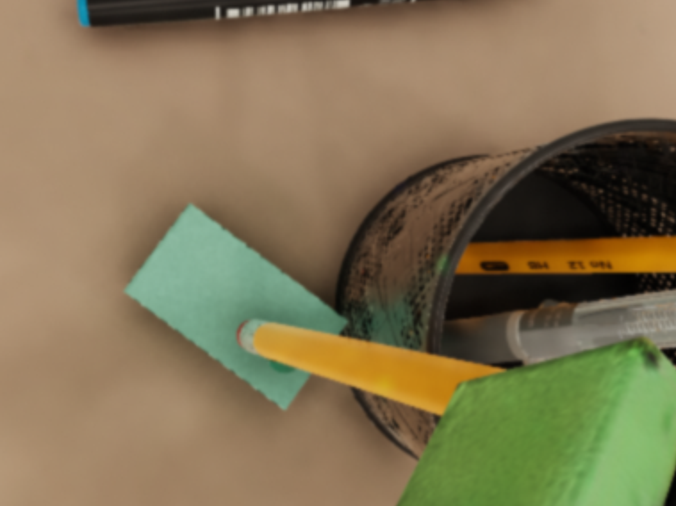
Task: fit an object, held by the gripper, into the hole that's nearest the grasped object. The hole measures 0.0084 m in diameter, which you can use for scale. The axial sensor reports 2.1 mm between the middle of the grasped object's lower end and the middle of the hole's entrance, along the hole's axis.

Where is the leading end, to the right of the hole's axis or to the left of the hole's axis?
left
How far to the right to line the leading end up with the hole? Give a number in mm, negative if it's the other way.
8
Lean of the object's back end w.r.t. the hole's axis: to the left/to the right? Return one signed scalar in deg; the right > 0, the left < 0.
9
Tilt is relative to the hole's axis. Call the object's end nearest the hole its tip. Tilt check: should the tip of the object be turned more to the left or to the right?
right
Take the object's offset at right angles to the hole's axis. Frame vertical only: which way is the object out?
Toward the top
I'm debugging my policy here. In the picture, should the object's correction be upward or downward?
Downward
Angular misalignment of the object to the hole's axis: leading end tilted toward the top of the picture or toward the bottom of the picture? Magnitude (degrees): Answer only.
down, 2°
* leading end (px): (250, 334)
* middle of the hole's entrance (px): (285, 354)
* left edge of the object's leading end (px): (235, 335)
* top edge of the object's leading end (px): (250, 319)
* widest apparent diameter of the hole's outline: 38 px
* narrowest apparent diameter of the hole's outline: 36 px
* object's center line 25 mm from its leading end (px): (280, 342)
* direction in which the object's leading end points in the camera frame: [-0.29, 0.13, 0.95]
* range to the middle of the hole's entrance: 25.0 cm
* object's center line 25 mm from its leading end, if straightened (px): (260, 346)
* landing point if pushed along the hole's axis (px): (249, 334)
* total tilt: 9°
